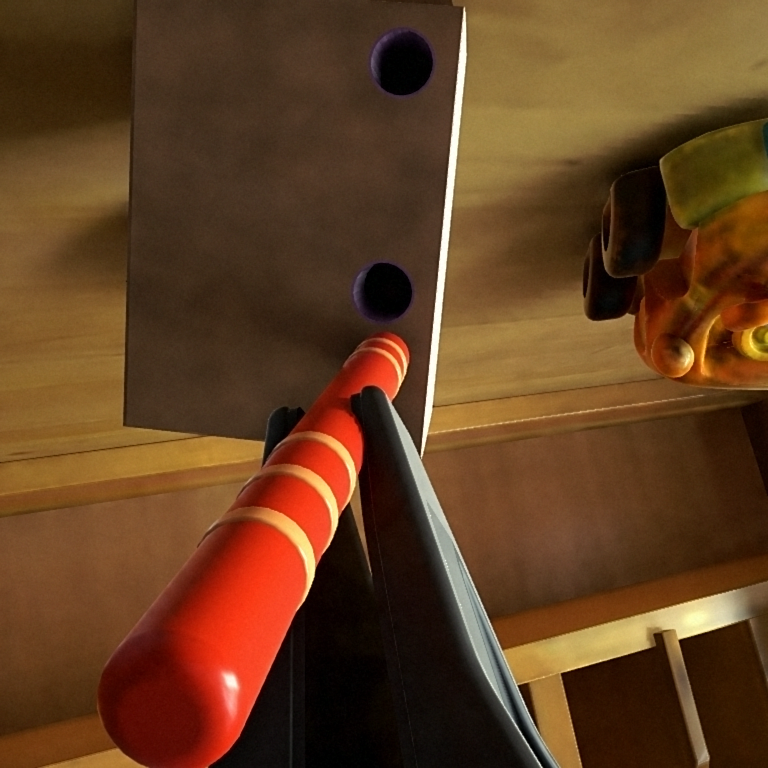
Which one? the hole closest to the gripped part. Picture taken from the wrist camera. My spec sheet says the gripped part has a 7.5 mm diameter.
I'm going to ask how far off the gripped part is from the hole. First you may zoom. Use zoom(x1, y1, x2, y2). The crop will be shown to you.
zoom(240, 240, 510, 510)
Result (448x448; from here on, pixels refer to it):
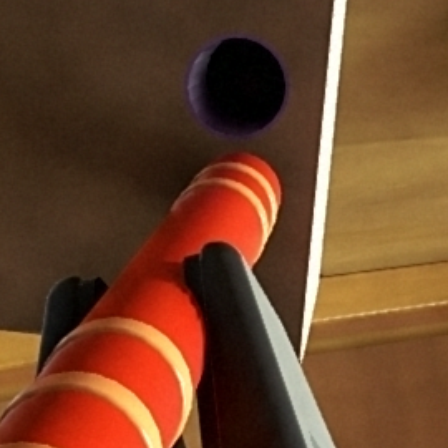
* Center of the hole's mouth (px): [236, 87]
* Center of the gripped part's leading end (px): [240, 190]
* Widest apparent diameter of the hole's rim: 98 px
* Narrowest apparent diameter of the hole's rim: 97 px
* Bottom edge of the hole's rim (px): [236, 135]
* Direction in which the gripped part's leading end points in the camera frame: [0.12, -0.23, 0.97]
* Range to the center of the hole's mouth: 12.1 cm
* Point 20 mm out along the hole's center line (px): [208, 108]
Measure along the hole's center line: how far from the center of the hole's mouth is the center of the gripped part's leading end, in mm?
Unclear from nearly end-on: probably 0 to 9 mm. A side view would help.
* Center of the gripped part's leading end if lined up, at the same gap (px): [234, 88]
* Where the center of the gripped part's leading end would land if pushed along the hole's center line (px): [243, 187]
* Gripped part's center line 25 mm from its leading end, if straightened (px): [204, 245]
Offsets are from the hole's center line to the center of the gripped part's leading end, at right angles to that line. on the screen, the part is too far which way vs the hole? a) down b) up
a
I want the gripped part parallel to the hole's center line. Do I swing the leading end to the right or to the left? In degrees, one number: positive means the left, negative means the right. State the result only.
+1
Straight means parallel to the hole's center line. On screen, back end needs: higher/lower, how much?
Higher, 3°
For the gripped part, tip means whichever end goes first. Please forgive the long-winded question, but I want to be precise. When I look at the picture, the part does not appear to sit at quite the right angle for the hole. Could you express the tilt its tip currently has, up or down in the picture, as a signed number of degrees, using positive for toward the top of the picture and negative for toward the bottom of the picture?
+3°
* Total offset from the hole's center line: 8.8 mm
